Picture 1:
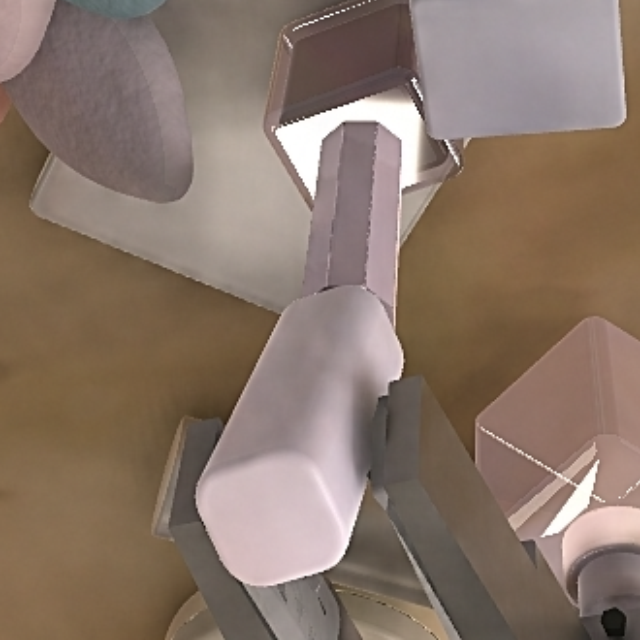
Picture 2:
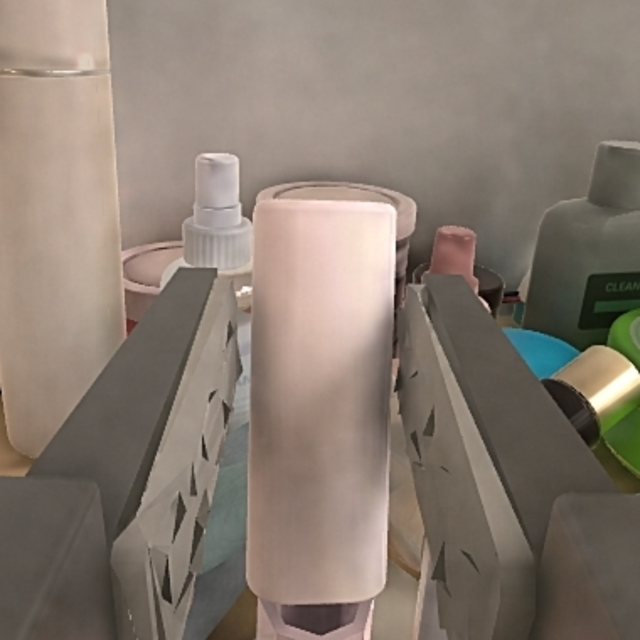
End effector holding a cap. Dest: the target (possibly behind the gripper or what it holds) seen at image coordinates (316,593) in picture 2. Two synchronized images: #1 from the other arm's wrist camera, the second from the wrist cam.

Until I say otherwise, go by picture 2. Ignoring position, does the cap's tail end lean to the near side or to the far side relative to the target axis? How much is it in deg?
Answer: far side, 17.3 deg

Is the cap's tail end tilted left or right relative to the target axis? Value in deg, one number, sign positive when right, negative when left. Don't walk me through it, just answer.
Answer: -2.1

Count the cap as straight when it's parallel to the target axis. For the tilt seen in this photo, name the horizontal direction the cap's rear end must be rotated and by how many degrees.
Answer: Right, 2.1°

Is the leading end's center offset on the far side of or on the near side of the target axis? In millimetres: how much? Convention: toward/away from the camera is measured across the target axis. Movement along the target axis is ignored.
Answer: 0 mm
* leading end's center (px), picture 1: [341, 342]
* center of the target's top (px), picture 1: [347, 322]
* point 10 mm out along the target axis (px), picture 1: [342, 373]
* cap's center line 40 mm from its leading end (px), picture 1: [276, 504]
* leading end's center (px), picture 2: [313, 565]
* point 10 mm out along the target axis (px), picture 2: [320, 528]
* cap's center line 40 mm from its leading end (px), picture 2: [321, 233]
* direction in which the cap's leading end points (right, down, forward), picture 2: [-0.02, 1.00, 0.04]
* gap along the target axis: 4 mm
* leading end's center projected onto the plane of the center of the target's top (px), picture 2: [312, 591]
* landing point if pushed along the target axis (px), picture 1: [343, 321]

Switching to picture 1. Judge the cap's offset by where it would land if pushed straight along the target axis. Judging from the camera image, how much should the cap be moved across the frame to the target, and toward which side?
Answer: 1 mm toward the right

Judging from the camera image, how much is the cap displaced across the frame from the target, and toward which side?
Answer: 1 mm toward the left

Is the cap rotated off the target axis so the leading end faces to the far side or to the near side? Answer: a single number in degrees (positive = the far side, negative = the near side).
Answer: 15.4
